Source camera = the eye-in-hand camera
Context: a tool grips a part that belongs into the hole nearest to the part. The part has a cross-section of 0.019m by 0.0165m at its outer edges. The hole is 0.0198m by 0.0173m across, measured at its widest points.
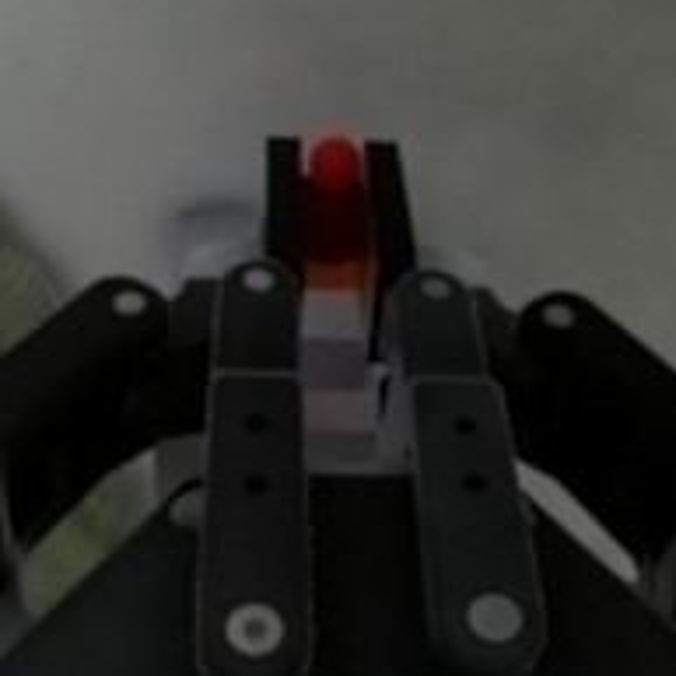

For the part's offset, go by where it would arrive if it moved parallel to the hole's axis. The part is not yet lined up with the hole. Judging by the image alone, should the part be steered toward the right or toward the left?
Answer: Toward the right

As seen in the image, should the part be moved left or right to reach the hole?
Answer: Right

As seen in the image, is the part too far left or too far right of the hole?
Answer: Too far left

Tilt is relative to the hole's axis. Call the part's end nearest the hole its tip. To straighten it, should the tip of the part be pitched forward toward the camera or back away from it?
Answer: The tip should be pitched forward toward the camera.
